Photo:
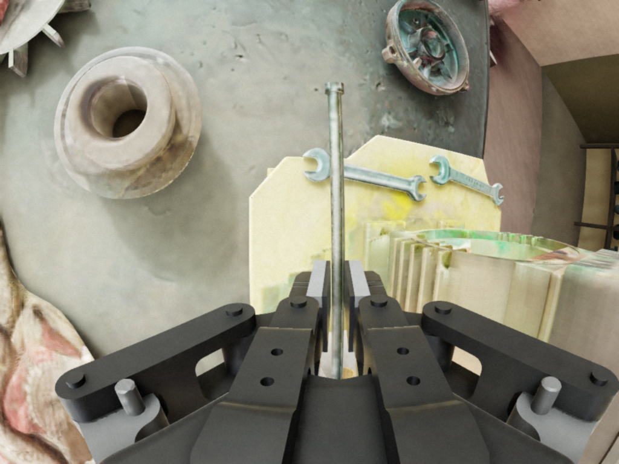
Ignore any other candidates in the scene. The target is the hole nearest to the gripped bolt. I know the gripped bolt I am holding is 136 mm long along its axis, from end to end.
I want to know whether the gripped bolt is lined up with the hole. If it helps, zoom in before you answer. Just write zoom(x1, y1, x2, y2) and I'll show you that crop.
zoom(270, 310, 370, 410)
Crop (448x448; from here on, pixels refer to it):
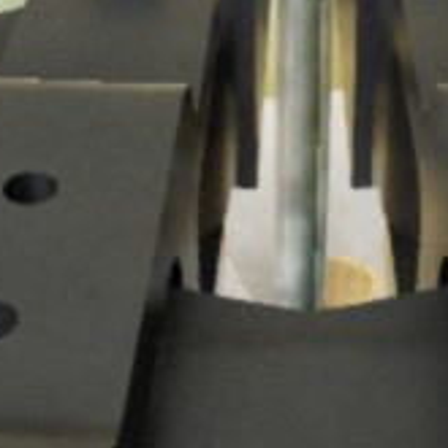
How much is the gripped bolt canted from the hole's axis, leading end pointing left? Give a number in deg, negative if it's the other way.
-2
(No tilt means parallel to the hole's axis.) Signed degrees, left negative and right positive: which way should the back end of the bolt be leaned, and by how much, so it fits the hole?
+2°
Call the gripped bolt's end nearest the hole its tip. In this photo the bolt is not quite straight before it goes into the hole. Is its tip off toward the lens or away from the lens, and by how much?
Away from the lens, 3°
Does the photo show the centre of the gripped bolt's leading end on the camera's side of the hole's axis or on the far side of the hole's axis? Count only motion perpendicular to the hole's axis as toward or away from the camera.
camera's side
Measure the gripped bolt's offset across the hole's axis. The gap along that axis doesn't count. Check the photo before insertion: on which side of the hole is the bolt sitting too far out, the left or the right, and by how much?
The left, 3 mm
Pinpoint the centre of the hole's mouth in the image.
(328, 282)
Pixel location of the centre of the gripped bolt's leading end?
(299, 298)
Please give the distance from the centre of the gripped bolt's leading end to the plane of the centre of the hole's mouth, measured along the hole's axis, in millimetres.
2 mm
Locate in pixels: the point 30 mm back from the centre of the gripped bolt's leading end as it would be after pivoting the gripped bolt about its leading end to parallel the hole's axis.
(314, 62)
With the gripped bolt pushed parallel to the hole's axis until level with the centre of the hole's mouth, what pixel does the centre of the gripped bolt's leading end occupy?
(298, 309)
